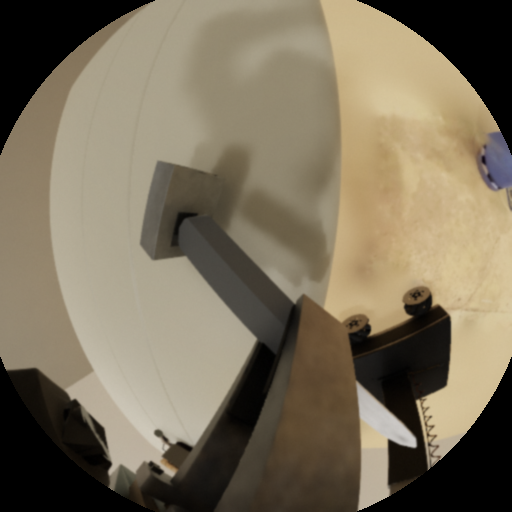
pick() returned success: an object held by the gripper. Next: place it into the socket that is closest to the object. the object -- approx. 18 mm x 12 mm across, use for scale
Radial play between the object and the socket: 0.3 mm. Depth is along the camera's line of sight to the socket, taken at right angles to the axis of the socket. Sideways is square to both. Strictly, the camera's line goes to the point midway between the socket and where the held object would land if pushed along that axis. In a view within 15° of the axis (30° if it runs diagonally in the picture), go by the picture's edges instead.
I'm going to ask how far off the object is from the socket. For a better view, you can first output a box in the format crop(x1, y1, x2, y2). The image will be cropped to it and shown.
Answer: crop(110, 140, 270, 300)
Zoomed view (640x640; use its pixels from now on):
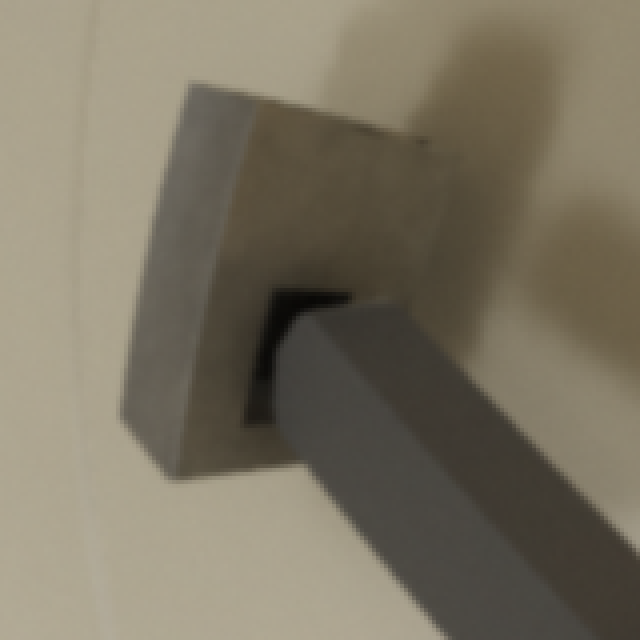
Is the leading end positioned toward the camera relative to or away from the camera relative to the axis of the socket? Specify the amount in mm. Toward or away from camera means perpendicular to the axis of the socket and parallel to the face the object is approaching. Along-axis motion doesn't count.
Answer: toward, 2.5 mm
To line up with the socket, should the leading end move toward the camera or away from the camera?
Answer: away
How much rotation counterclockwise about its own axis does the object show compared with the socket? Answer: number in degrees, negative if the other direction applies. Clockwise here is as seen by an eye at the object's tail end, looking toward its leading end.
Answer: 11
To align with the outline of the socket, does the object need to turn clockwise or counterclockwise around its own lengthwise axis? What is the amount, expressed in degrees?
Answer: clockwise, 11°
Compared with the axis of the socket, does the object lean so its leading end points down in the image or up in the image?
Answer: up
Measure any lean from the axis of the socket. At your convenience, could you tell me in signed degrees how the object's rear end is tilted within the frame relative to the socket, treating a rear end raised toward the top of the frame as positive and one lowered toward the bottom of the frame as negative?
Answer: -11°
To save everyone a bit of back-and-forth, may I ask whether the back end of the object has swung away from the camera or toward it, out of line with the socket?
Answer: Away
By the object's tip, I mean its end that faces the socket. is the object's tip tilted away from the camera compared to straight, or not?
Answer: no
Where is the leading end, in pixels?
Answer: [316, 344]
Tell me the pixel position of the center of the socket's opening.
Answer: [296, 358]
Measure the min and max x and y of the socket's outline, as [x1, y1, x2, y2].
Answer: [241, 288, 352, 426]
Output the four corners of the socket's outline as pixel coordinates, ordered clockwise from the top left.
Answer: [272, 288], [352, 293], [318, 420], [241, 426]
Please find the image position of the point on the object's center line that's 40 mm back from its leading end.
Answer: [527, 585]
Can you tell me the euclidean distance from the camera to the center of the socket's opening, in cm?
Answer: 10.0 cm
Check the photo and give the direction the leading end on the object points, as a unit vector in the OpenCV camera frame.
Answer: [-0.68, -0.67, 0.30]
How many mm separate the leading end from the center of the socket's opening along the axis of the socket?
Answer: 4.4 mm
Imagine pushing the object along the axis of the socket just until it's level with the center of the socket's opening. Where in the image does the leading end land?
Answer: [298, 331]
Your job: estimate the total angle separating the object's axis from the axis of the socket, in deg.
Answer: 15°
